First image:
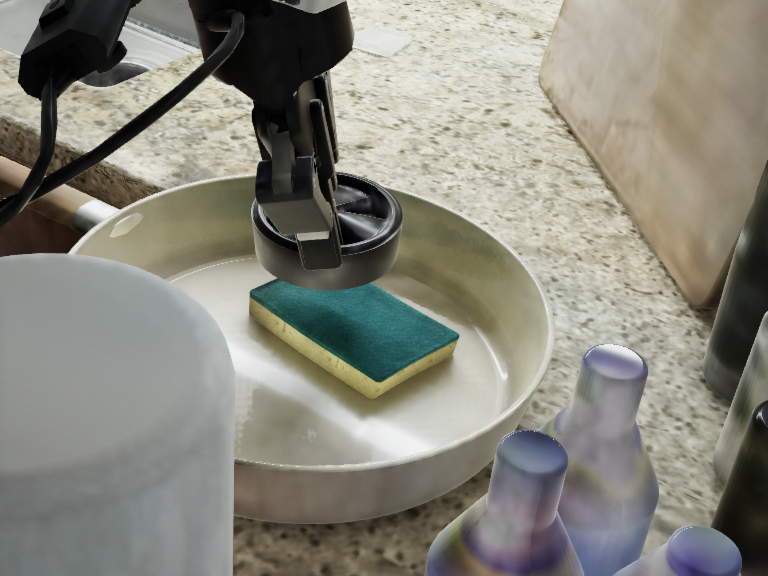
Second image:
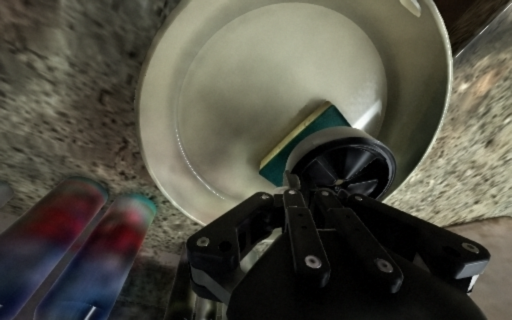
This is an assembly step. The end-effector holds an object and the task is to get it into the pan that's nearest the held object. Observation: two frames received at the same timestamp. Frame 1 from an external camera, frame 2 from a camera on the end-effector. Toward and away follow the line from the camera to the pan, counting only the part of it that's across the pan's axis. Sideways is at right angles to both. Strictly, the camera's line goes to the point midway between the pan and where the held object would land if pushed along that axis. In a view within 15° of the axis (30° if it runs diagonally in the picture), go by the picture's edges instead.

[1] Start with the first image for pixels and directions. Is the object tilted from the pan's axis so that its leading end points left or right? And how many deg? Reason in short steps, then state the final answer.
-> Leading end at (326, 247)
10 mm back along its center line: (326, 233)
If it were straight, that would be at (327, 233)
The difference has a component of 0.6 px left
At about 1.69 px/mm, that's 0.6 / 1.69 = 0.4 mm
Its back end leans asin(0.4 / 10) = 2° that way, so its leading end points right
Final answer: right, 2°
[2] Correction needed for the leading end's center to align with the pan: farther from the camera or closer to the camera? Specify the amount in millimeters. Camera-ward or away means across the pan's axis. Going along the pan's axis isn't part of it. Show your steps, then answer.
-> The first image: leading end at (326, 247), pan at (306, 295)
The second image: leading end at (330, 166), pan at (293, 154)
Let g be the gap along the axis, d the offset away from the first image's camera, and s the offset to the right in the first image
s ≈ 9.4 mm
In the first image it looks 29.2 mm out along the axis: 0.82 g + 0.58 d - 0.01 s = 29.2
In the second image it looks 28.1 mm across the axis (right is positive): 0.91 d - 0.42 s = 28.1
Solving: g = 10.8 mm, d = 35.2 mm
Final answer: closer, 35.2 mm
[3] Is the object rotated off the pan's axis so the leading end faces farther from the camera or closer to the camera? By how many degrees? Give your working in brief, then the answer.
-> Leading end at (326, 247)
10 mm back along its center line: (326, 233)
If it were straight, that would be at (327, 233)
The difference has a component of 0.2 px closer to the camera
At about 0.9 px/mm, that's 0.2 / 0.9 = 0.2 mm
Its back end leans asin(0.2 / 10) = 1° that way, so its leading end points farther from the camera
Final answer: farther, 1°
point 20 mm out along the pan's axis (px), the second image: (298, 166)
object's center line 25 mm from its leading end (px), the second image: (342, 182)
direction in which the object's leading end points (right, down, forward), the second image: [-0.05, -0.52, 0.85]
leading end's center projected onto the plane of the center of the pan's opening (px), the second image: (326, 160)
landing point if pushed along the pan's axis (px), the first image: (325, 262)
